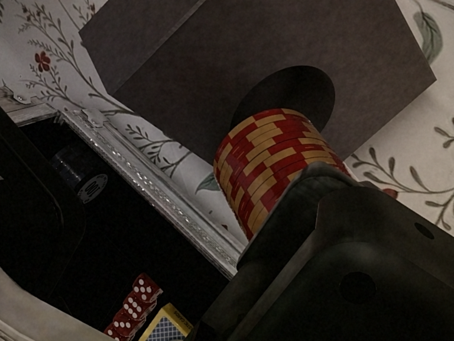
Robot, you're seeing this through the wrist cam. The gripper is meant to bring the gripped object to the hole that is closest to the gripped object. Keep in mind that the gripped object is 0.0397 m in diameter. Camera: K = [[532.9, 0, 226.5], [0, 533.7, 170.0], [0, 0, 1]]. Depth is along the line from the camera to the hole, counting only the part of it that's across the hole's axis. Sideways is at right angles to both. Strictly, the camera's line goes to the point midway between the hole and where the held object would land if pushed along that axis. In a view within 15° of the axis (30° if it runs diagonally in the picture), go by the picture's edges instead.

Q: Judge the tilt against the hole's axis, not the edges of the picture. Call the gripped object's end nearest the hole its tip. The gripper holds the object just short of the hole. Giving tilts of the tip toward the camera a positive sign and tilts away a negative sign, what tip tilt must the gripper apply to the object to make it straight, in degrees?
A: +4°
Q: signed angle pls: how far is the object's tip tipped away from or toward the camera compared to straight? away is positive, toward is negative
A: +4°
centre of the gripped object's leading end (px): (265,155)
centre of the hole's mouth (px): (283,117)
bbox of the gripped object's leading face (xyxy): [213, 108, 314, 197]
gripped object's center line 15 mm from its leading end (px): (283,182)
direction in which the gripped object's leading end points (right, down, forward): [-0.35, -0.62, 0.70]
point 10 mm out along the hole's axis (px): (296,133)
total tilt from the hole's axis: 4°
